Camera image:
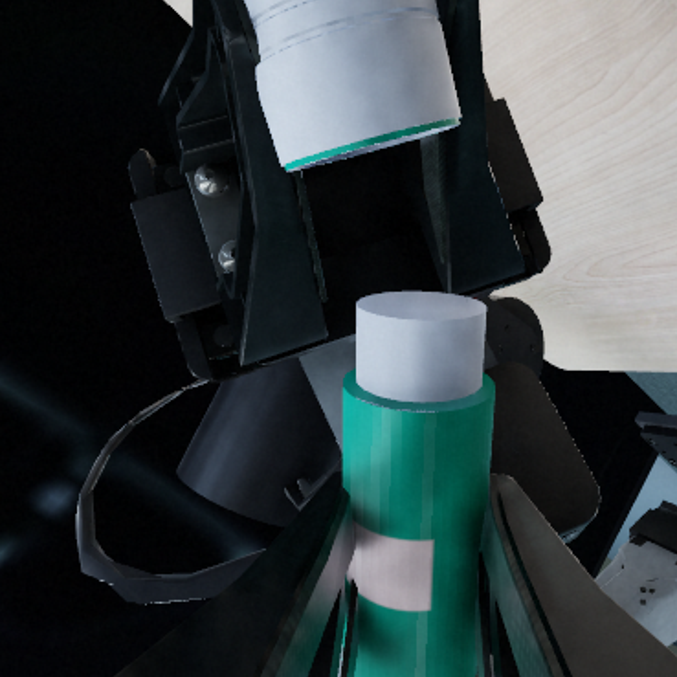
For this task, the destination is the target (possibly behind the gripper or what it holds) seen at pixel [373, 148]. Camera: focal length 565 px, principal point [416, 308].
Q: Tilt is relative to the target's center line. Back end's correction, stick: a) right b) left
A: a

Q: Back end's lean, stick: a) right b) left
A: b

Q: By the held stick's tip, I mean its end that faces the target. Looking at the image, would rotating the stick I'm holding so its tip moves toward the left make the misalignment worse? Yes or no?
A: No

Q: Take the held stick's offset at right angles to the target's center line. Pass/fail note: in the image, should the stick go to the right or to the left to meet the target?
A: To the left

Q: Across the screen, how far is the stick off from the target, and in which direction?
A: 0.9 mm to the right
